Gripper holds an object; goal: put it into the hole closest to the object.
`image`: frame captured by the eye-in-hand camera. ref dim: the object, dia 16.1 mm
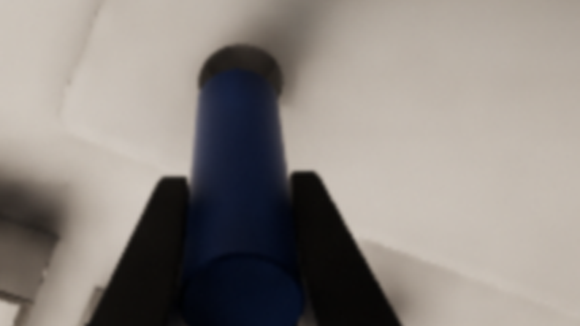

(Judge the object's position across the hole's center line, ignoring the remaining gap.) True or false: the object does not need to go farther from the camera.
True
